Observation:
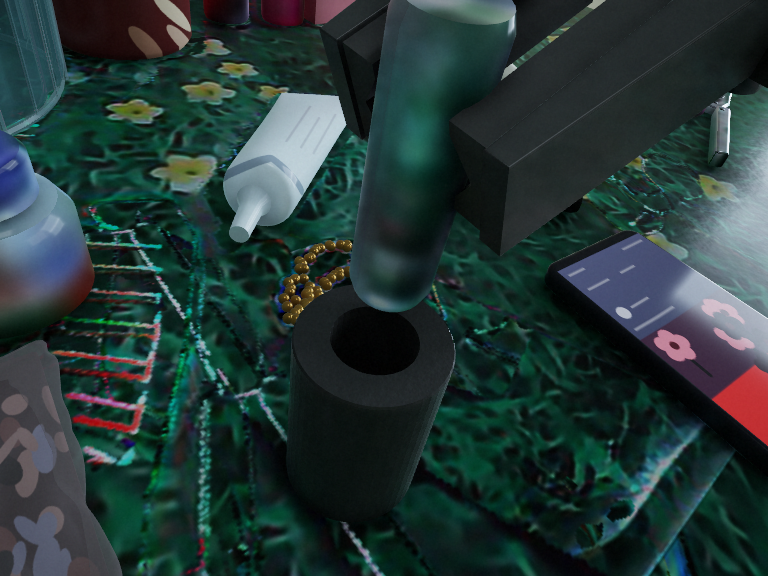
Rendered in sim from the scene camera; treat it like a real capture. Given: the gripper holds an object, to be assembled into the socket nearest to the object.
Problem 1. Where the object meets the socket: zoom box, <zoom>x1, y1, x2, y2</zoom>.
<zoom>170, 0, 640, 470</zoom>
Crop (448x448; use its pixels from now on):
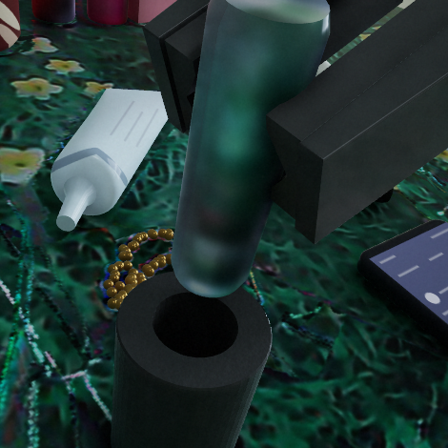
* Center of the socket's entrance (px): (195, 322)
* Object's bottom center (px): (208, 269)
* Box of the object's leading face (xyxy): [171, 242, 245, 299]
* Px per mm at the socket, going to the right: 4.0
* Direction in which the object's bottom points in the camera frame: [-0.15, 0.64, 0.76]
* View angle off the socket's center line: 42°
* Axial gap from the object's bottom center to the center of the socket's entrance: 18.3 mm
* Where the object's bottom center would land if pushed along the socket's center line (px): (197, 322)
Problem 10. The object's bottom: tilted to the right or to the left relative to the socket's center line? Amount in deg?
Left, 1°
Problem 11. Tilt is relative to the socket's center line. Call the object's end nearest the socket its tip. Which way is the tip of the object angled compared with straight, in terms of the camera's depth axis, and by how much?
Away from the camera, 7°
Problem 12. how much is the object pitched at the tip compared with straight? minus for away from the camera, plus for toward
-7°
